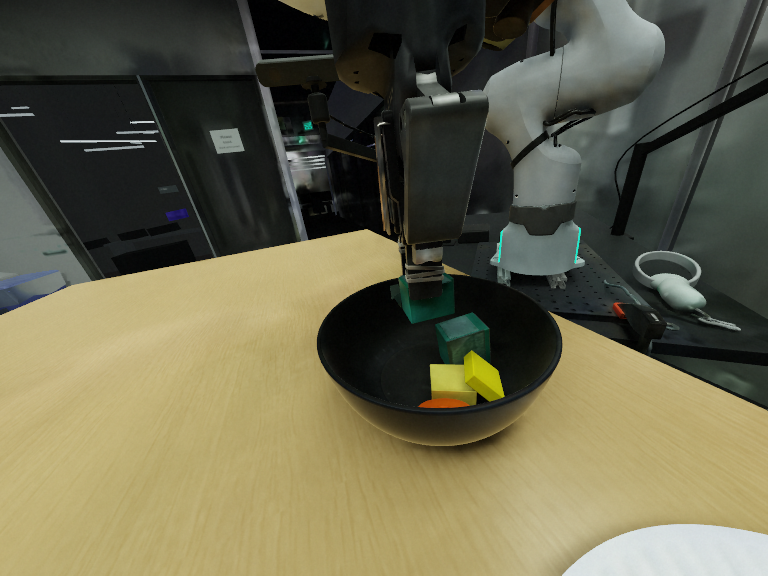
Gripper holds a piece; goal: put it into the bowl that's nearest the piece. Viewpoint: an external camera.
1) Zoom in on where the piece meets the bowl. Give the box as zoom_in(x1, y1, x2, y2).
zoom_in(250, 136, 690, 576)
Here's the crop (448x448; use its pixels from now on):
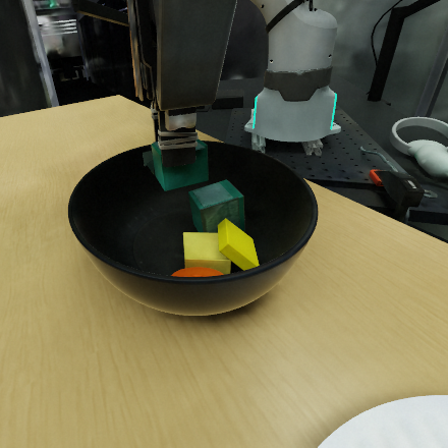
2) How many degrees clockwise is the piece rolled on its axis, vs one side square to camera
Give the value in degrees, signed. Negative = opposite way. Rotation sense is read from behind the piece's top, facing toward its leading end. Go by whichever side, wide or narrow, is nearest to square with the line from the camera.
-18
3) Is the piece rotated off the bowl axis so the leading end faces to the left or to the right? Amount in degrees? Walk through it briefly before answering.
Leading end at [180, 178]
10 mm back along its center line: [178, 167]
If it were straight, that would be at [179, 167]
The difference has a component of 0.5 px to the left
At about 1.36 px/mm, that's 0.5 / 1.36 = 0.4 mm
Its top leans asin(0.4 / 10) = 2° that way, so its leading end points to the right
=> right, 2°
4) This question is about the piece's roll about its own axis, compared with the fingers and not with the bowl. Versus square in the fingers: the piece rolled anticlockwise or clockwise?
anticlockwise
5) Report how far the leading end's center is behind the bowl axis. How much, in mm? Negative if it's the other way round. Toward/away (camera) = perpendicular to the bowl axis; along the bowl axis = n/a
-0.5
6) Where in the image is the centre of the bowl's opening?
[180, 181]
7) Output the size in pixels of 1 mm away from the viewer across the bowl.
0.7
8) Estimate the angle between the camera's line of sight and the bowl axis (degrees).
59°
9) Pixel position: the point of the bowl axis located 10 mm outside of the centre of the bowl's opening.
[179, 170]
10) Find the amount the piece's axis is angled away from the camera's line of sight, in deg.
60°
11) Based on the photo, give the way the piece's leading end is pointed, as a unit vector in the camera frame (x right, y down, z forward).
[0.15, 0.91, 0.38]
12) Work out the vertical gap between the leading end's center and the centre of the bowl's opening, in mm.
3.0 mm
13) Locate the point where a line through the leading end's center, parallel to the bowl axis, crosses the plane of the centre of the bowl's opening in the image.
[180, 182]
